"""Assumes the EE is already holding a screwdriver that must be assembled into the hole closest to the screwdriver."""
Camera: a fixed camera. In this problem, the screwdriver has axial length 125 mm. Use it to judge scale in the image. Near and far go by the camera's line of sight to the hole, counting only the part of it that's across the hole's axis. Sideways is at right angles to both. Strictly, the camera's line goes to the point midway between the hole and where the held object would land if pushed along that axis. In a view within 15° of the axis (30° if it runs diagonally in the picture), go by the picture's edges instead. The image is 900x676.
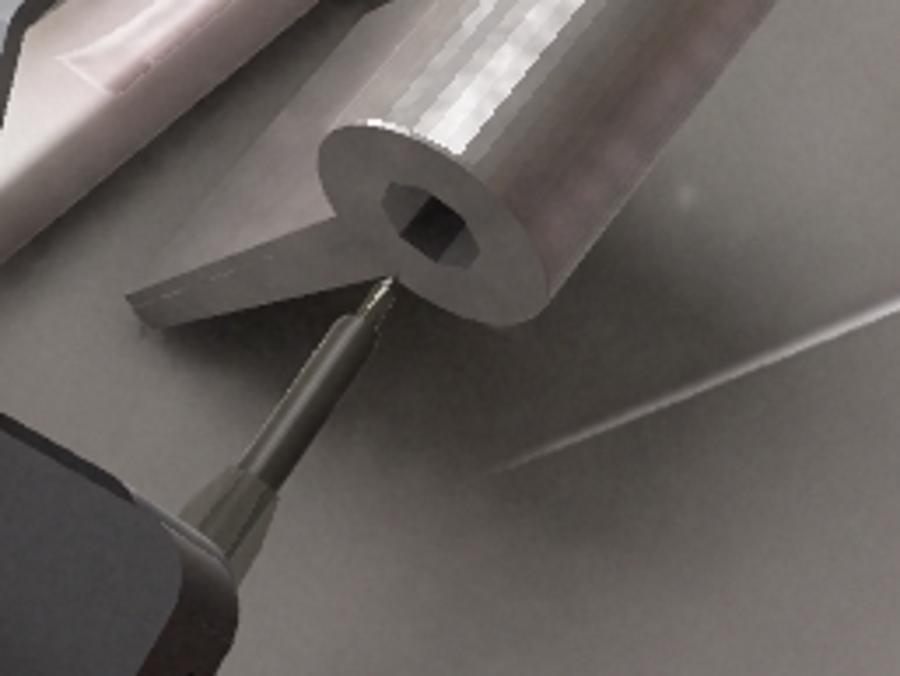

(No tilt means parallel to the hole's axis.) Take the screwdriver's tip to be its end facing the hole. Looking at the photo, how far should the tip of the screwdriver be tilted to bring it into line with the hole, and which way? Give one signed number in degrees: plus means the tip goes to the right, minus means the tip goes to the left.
4.1°
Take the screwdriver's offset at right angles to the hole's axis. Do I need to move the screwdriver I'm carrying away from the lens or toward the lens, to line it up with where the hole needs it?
I need to move it toward the lens.
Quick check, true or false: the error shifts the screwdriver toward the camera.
False
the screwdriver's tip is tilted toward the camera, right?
yes
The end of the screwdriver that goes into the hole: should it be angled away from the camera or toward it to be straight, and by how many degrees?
Away from the camera, 10.3°
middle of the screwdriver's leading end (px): (400, 271)
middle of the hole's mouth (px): (429, 226)
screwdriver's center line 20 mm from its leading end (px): (303, 411)
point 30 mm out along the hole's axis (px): (277, 414)
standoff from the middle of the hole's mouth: 3.7 mm
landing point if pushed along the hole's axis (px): (418, 248)
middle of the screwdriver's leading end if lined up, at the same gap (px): (411, 248)
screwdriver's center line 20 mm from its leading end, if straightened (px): (300, 395)
